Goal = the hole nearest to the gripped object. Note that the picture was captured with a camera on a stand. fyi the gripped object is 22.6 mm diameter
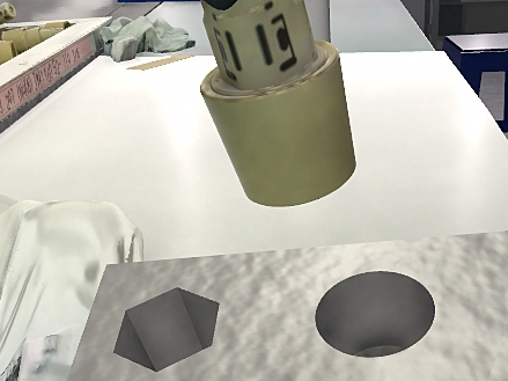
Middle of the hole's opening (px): (374, 311)
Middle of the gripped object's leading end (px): (300, 176)
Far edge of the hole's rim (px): (366, 271)
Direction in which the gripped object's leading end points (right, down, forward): [0.22, 0.74, 0.64]
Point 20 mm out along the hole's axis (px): (364, 237)
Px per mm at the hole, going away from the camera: 3.5
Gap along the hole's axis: 32.9 mm
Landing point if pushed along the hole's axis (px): (326, 307)
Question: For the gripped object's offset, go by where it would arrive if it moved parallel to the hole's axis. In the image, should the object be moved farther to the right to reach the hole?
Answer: Yes
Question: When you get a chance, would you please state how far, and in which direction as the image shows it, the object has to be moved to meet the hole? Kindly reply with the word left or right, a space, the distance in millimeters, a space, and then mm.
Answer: right 9.5 mm
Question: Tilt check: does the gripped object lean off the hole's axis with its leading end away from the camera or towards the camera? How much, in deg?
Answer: 7° towards
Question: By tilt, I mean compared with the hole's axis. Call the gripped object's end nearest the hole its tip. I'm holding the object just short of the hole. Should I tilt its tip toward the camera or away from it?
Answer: Away from the camera.
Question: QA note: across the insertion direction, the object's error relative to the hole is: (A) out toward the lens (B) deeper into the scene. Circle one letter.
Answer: B
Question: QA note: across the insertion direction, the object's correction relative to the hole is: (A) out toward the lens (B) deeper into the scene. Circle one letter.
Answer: A
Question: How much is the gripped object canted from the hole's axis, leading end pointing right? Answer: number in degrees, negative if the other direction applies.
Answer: 5
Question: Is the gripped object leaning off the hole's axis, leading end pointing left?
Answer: No
